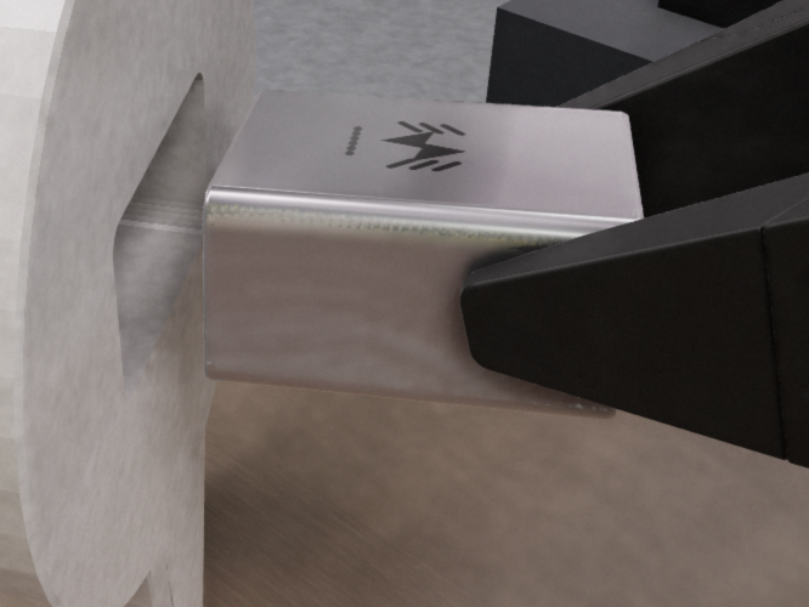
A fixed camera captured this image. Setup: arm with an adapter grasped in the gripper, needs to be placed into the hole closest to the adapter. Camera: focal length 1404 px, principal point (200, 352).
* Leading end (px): (232, 226)
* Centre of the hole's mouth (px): (166, 230)
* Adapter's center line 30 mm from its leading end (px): (453, 244)
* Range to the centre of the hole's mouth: 19.8 cm
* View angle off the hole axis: 76 degrees
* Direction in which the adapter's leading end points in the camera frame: [-0.98, -0.10, 0.19]
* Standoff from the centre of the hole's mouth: 10 mm
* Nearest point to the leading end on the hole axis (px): (234, 239)
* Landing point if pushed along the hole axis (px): (162, 217)
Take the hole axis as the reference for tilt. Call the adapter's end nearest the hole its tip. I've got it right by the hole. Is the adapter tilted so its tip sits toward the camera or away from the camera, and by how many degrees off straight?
Tip toward the camera, 2°
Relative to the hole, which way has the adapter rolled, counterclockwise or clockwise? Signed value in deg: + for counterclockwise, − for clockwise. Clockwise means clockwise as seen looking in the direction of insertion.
-11
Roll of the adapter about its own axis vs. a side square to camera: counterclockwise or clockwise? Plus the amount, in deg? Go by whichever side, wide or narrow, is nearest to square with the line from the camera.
Counterclockwise, 25 degrees
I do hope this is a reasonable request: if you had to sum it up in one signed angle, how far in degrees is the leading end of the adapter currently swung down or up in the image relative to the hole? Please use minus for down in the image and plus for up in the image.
-3°
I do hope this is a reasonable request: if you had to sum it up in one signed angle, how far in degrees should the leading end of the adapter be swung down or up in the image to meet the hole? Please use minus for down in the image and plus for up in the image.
+3°
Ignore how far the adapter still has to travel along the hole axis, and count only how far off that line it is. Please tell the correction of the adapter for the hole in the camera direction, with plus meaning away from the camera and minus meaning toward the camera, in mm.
+3 mm
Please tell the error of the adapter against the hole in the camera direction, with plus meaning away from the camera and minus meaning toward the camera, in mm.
-3 mm
